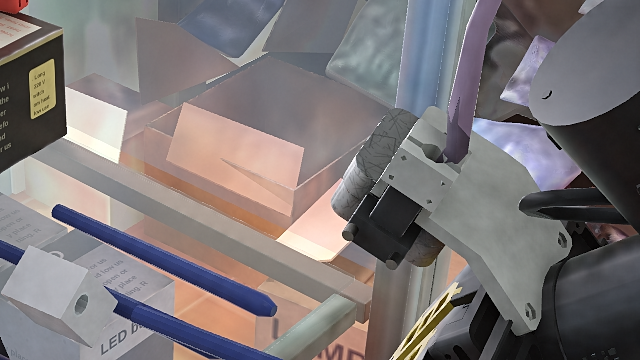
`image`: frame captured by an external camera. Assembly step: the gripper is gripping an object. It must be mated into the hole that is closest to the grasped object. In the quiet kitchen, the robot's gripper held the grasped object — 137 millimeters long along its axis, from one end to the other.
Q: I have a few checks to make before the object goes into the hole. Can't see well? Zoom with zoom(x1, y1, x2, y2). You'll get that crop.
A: zoom(30, 190, 200, 360)
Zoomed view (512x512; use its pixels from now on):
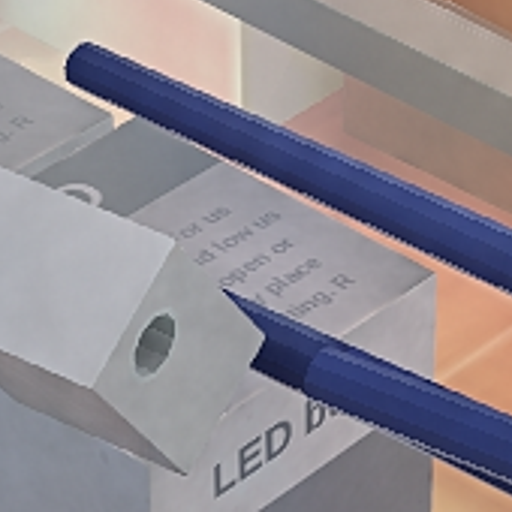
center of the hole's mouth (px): [154, 345]
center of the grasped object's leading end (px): [318, 373]
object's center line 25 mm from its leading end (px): [475, 435]
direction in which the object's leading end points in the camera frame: [-0.90, -0.31, 0.30]
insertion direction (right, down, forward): [-0.88, -0.31, 0.37]
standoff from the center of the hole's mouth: 26.3 mm
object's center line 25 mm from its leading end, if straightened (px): [469, 437]
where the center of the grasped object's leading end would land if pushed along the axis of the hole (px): [165, 308]

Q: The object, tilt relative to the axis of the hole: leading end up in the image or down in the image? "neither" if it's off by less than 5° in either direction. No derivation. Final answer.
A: neither

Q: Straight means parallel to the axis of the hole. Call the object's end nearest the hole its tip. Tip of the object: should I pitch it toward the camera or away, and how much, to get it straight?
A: Away, 4°

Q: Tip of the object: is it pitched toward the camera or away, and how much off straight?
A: Toward, 4°
